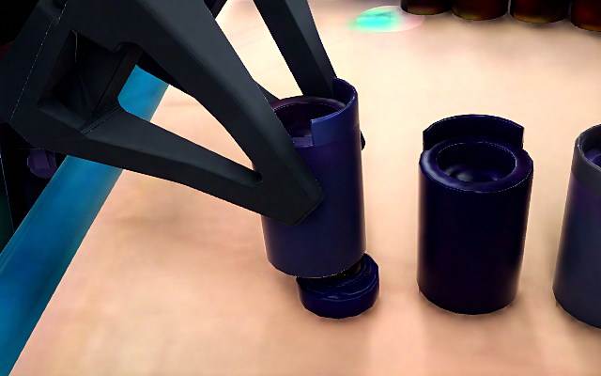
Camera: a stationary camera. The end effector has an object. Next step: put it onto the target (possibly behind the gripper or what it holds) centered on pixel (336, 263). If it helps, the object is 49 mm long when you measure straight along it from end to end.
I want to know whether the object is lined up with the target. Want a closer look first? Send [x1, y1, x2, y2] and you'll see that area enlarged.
[160, 0, 510, 350]
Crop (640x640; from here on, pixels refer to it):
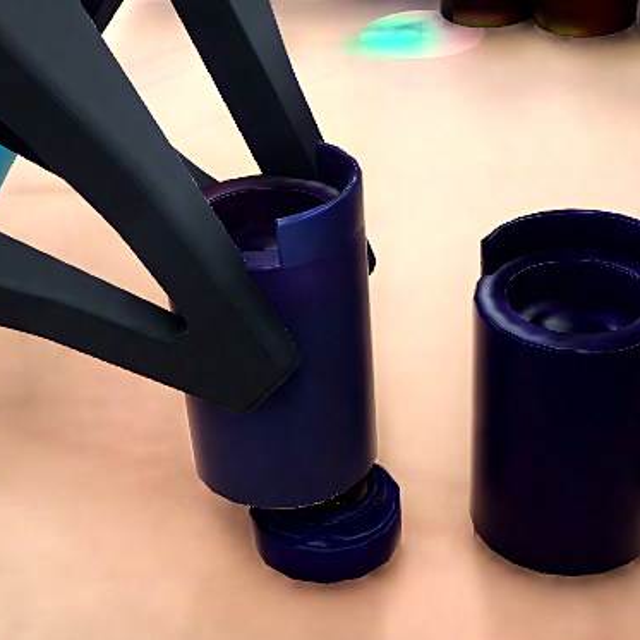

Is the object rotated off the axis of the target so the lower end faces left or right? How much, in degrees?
right, 1 deg

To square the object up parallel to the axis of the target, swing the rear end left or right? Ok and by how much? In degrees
right, 1 deg

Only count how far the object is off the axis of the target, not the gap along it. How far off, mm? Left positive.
5.8 mm

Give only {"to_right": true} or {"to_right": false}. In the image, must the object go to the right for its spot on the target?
{"to_right": true}

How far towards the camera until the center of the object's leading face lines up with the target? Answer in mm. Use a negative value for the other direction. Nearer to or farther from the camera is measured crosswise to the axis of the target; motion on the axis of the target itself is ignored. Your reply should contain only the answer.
4.1

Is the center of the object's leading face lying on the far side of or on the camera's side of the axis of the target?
far side

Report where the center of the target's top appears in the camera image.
x=323, y=481

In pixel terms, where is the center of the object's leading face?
x=286, y=451

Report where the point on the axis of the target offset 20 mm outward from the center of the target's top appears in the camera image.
x=317, y=382

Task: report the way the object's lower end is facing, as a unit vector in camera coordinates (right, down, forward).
[0.10, 0.84, 0.53]

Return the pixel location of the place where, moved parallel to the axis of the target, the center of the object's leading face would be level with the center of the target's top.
x=287, y=468

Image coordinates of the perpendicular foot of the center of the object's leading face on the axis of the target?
x=322, y=465
